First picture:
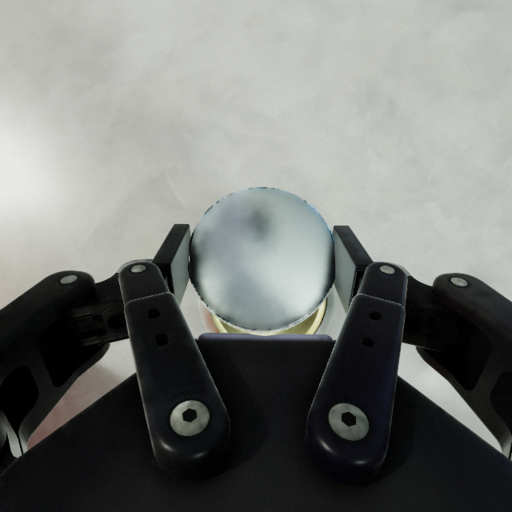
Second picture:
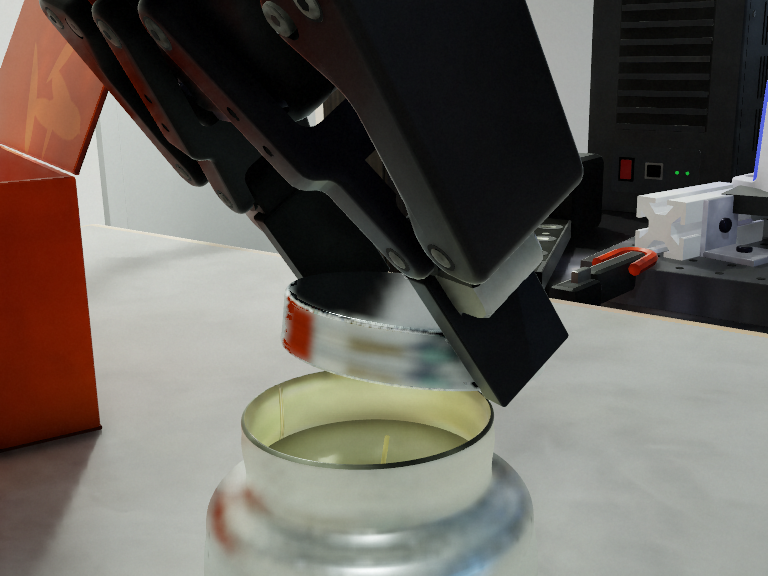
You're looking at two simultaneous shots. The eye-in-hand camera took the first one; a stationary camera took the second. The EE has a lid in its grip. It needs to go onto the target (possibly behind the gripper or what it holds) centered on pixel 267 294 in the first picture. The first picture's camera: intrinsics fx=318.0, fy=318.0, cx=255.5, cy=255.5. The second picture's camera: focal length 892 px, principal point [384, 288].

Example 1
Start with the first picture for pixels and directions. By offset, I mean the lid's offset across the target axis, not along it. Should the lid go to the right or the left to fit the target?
It should go to the right.

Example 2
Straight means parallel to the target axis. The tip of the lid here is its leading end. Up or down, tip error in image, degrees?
Down 7.5°

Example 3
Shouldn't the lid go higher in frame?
No

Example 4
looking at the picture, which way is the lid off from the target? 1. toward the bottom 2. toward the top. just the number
2
